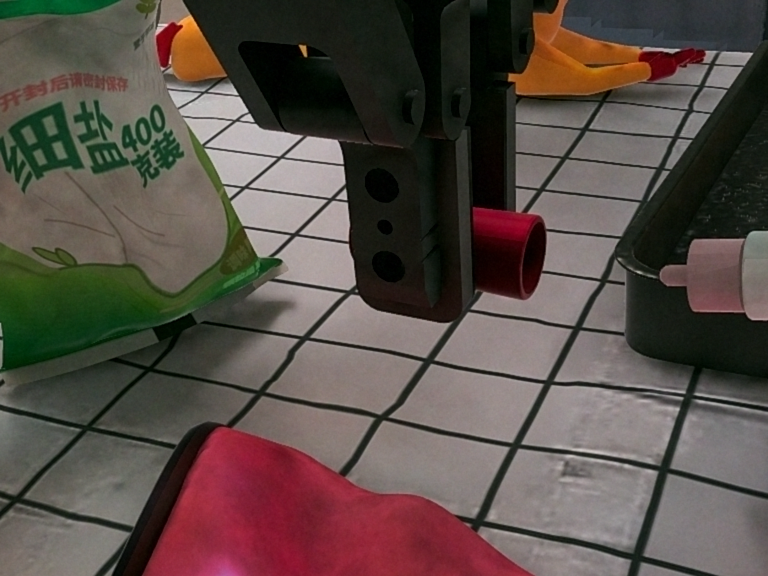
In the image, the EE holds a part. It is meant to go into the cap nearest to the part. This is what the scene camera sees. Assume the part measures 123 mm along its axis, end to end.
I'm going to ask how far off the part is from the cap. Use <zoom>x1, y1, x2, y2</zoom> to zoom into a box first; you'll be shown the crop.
<zoom>438, 80, 768, 410</zoom>
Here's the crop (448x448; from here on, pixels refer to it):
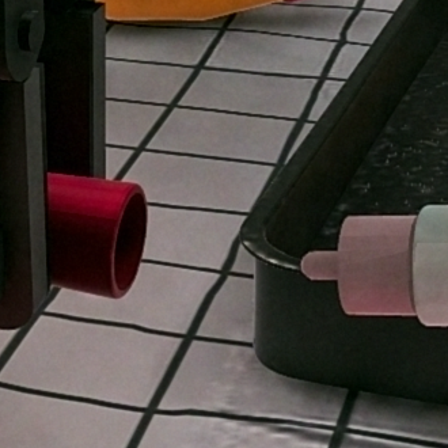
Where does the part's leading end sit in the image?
(301, 265)
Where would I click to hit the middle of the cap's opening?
(130, 241)
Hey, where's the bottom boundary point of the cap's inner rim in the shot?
(121, 291)
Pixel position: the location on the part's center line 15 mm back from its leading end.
(420, 265)
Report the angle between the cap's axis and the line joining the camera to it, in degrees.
74°
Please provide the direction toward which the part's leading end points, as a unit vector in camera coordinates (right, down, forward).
[-0.88, -0.01, 0.48]
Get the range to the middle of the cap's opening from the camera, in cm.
20.5 cm
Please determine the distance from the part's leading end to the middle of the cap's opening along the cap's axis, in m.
0.0241 m
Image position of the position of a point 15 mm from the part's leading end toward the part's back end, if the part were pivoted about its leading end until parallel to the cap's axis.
(420, 284)
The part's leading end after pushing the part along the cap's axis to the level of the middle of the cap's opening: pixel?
(125, 235)
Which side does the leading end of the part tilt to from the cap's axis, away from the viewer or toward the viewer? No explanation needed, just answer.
away
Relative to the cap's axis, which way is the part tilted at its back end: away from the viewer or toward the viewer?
toward
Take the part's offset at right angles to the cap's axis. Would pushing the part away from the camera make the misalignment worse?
No
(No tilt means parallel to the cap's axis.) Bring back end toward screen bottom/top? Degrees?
Toward screen bottom, 9°
